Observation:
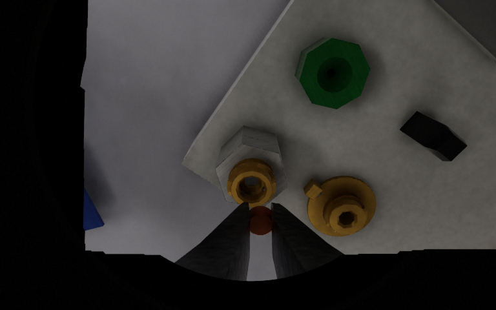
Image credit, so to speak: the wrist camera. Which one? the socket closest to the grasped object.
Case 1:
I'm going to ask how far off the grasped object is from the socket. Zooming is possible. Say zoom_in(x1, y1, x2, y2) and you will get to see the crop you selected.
zoom_in(200, 150, 300, 250)
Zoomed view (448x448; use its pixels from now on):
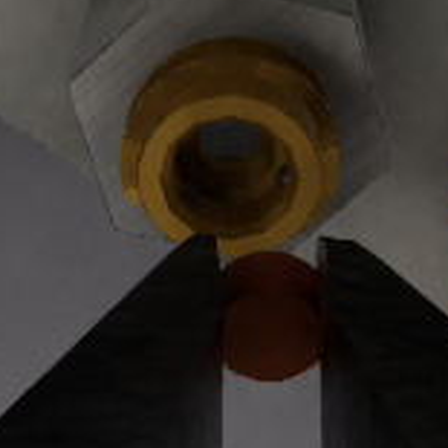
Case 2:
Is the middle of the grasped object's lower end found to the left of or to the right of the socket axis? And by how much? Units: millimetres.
3.9 mm right
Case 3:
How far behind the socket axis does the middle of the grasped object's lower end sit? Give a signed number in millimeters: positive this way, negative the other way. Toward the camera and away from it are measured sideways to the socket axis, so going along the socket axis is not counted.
5.4
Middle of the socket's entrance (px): (229, 179)
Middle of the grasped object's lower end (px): (268, 297)
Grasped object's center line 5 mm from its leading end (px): (269, 325)
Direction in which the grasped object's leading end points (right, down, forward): [0.01, -0.35, 0.94]
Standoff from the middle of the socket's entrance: 14.5 mm
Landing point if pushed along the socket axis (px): (266, 223)
